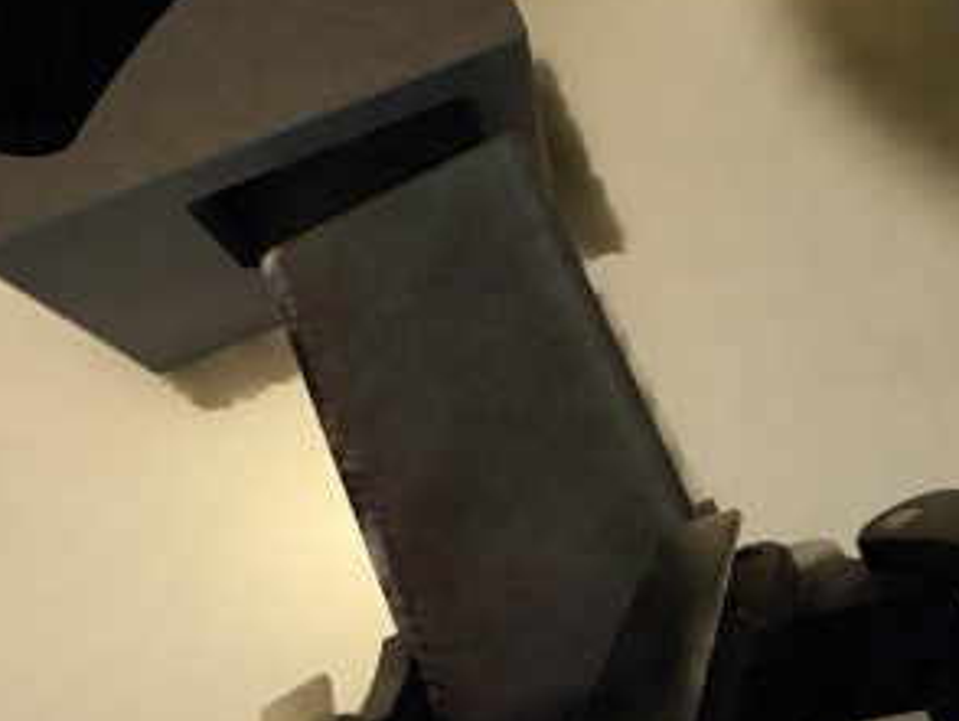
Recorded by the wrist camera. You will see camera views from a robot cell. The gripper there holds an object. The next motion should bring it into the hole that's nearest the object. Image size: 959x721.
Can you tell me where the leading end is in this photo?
(408, 220)
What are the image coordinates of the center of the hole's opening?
(351, 187)
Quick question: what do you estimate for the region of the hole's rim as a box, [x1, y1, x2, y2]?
[181, 89, 496, 272]
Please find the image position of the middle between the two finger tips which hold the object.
(579, 610)
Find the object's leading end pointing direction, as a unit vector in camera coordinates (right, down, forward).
[-0.38, -0.89, 0.25]
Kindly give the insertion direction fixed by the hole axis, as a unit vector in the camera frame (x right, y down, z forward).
[-0.37, -0.91, 0.18]
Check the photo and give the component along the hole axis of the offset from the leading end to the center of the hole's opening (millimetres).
10.4
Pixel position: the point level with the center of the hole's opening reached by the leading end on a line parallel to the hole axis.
(389, 171)
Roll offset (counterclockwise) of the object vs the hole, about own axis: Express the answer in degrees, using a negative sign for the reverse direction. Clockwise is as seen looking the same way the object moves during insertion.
9
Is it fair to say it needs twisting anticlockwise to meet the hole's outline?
No
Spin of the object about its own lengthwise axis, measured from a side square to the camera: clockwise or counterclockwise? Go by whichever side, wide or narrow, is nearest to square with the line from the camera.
counterclockwise
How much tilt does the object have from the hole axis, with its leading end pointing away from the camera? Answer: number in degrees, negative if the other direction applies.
4
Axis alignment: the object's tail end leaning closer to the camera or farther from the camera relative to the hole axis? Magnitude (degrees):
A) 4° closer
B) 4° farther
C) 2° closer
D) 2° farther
A
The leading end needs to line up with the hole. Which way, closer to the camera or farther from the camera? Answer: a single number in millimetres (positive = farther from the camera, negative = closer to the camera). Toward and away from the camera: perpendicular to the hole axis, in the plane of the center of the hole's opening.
0.7
